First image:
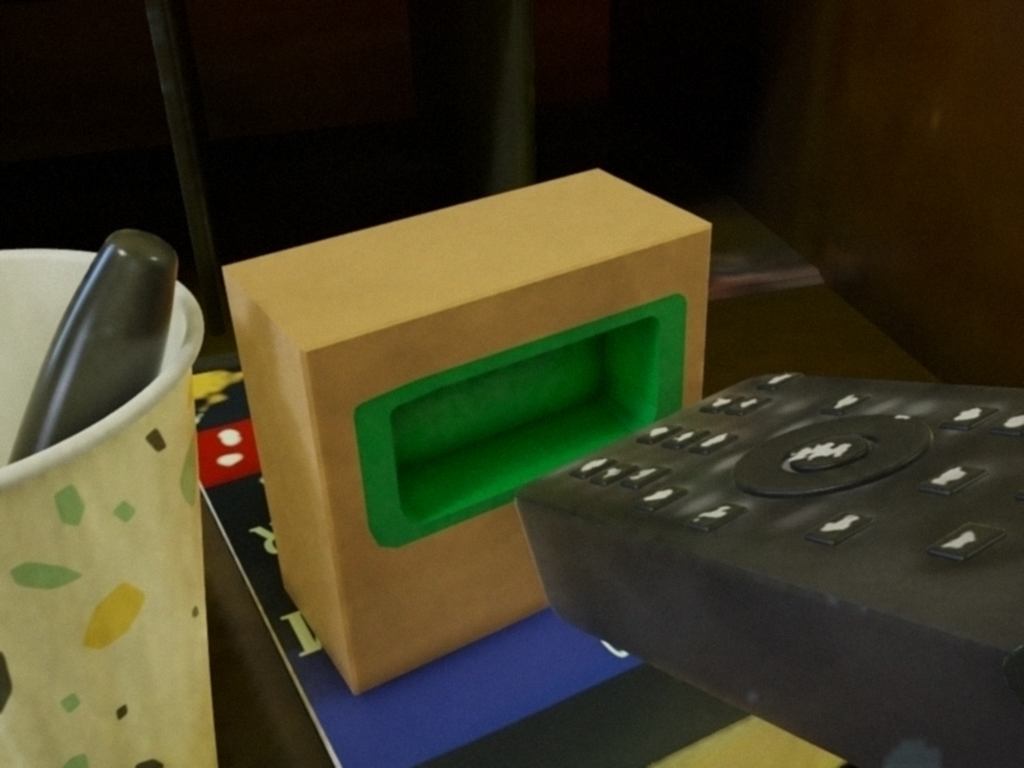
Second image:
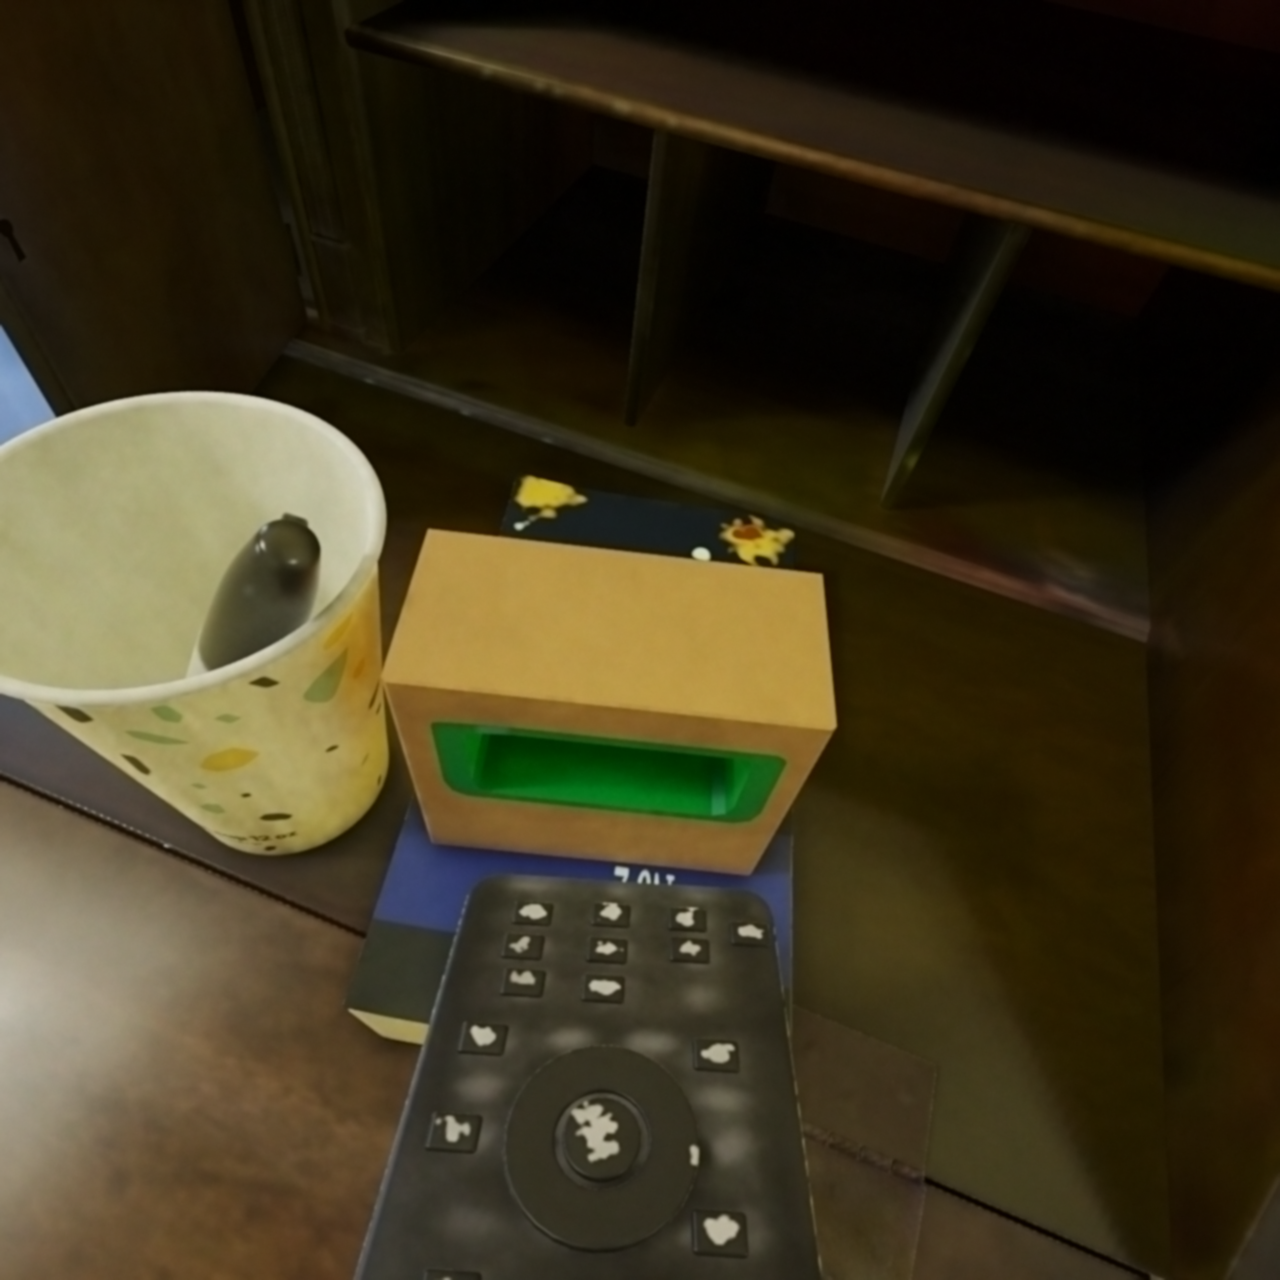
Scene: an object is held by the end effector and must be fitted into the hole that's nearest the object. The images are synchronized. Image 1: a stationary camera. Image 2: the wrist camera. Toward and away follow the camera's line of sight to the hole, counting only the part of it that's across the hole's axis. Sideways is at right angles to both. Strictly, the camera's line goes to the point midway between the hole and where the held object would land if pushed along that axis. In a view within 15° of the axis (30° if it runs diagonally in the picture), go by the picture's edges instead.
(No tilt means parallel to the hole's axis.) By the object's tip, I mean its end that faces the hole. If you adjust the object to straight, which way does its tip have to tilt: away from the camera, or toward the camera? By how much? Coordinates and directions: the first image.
Toward the camera, 19 degrees

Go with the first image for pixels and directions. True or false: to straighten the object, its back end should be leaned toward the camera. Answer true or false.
false

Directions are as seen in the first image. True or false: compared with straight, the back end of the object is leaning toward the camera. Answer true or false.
true

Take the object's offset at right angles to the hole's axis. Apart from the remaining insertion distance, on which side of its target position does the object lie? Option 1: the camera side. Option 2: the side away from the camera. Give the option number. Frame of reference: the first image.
2

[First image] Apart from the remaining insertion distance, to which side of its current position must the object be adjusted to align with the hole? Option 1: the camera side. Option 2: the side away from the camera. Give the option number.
1

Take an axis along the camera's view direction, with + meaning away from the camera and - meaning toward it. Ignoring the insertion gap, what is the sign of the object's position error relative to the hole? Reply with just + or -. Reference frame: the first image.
+

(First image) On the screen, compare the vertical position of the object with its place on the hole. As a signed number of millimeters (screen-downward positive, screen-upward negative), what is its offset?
-4.3 mm

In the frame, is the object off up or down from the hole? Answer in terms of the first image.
up

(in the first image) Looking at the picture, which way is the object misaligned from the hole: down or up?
Up

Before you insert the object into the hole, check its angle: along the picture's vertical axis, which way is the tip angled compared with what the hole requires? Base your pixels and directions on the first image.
Down

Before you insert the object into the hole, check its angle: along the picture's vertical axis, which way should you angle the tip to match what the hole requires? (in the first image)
Up

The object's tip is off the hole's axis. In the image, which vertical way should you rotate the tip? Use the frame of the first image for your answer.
Up

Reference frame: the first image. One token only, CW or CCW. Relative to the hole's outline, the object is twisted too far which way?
CCW

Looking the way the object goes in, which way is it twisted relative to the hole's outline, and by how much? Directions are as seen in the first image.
Counterclockwise, 4°

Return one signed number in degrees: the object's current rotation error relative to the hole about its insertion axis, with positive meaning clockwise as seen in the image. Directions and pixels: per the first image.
-4
